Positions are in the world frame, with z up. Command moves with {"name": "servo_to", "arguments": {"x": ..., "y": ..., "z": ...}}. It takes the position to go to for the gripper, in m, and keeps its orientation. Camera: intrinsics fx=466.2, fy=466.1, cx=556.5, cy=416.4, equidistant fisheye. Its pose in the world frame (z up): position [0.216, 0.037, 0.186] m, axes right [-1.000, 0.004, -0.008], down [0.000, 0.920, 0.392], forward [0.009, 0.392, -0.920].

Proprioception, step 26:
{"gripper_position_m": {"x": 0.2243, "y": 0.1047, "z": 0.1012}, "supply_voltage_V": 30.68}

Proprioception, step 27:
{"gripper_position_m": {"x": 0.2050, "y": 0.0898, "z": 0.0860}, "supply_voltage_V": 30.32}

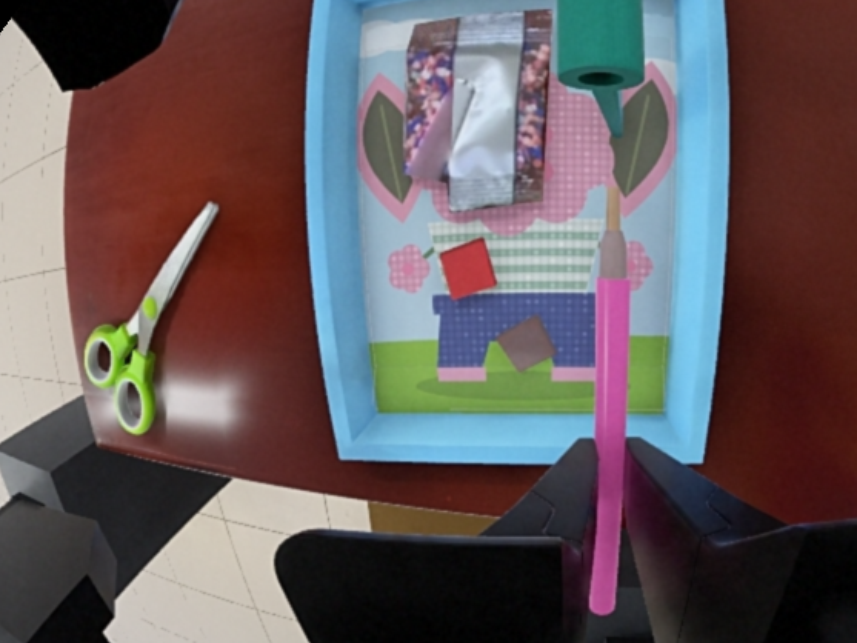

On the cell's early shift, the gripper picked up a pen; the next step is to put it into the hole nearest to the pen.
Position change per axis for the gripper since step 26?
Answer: {"x": -0.0193, "y": -0.0149, "z": -0.0152}

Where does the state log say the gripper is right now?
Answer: {"x": 0.2050, "y": 0.0898, "z": 0.0860}

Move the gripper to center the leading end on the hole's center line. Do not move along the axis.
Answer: {"name": "servo_to", "arguments": {"x": 0.2075, "y": 0.0898, "z": 0.0883}}
